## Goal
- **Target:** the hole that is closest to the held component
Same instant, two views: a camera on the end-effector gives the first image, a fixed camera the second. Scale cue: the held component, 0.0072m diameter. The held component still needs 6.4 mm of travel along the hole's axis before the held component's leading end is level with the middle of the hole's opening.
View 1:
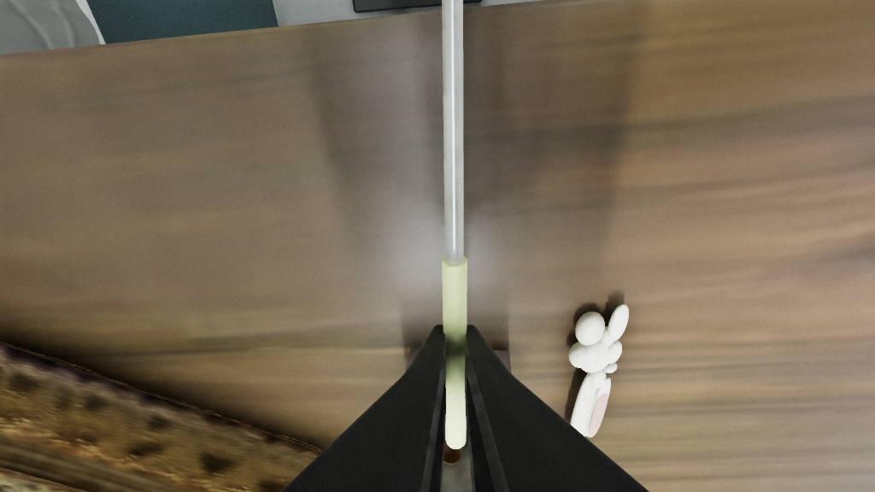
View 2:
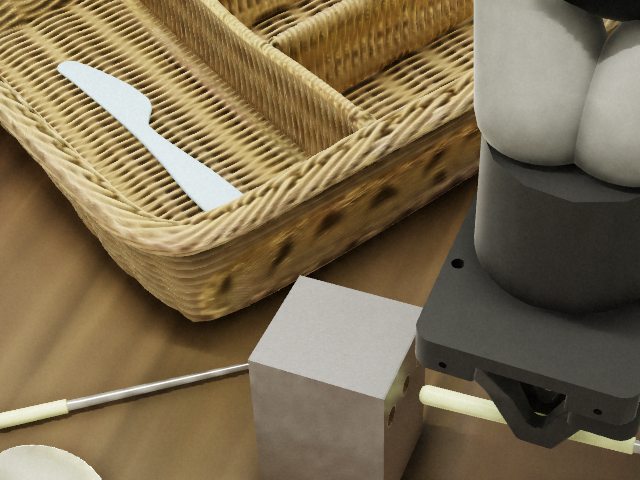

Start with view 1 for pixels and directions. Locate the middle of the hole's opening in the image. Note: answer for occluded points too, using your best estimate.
(450, 452)
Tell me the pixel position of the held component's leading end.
(455, 442)
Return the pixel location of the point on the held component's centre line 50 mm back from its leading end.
(455, 344)
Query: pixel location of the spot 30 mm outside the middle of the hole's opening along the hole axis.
(449, 397)
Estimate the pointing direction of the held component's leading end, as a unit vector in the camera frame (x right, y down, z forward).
[0.03, 0.84, 0.54]
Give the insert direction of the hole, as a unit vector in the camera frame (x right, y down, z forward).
[0.03, 0.88, 0.48]
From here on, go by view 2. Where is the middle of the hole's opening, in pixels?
(406, 385)
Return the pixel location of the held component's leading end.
(420, 393)
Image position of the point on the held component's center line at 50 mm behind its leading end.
(551, 425)
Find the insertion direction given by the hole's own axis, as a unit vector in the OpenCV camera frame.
[-0.92, -0.23, 0.31]
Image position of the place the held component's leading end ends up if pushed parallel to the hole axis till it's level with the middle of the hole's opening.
(404, 388)
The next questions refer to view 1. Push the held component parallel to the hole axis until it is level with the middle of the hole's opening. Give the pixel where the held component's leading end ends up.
(455, 453)
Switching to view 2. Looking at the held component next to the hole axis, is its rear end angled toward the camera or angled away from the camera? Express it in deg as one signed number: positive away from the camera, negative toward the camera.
-3
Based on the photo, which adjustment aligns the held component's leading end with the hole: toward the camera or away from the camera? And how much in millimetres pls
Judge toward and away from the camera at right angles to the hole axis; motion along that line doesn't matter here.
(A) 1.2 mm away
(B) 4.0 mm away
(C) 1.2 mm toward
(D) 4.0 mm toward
A
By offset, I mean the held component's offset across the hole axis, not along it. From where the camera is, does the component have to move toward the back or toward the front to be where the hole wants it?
back
